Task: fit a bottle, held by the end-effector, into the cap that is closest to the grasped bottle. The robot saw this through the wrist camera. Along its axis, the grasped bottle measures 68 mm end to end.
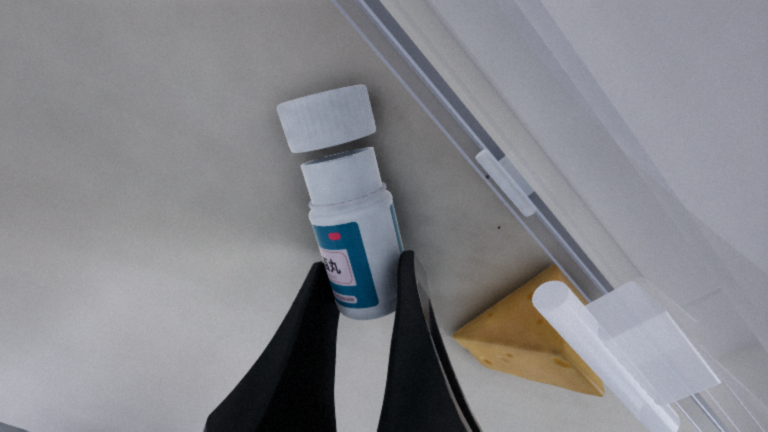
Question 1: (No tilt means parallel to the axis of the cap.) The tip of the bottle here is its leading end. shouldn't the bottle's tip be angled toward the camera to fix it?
yes
